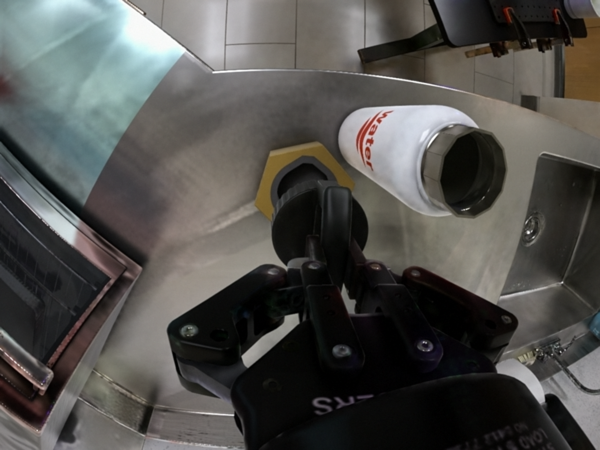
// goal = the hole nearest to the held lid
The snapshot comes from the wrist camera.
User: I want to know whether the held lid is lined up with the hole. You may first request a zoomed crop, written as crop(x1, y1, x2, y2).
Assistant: crop(210, 140, 410, 340)
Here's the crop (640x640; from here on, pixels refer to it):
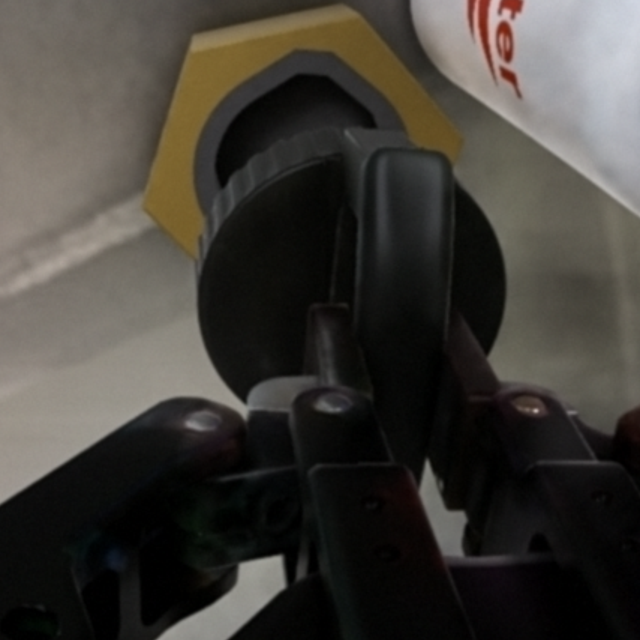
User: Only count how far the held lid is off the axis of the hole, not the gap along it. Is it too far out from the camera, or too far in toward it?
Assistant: Too far in toward the camera, 17.2 mm.
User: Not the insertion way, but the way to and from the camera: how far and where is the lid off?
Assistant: 17.2 mm too close to the camera
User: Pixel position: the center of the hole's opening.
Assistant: [304, 173]
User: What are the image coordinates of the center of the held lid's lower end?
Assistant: [341, 269]
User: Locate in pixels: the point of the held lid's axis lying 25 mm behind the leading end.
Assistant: [358, 313]
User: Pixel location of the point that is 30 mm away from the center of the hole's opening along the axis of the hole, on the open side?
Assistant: [312, 195]
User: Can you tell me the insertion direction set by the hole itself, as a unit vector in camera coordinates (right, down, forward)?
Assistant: [-0.08, -0.37, 0.93]
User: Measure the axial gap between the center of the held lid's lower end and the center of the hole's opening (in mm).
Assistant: 143.8
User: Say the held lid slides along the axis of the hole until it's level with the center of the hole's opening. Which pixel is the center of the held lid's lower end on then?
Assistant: [291, 132]
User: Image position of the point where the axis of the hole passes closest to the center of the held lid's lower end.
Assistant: [361, 332]
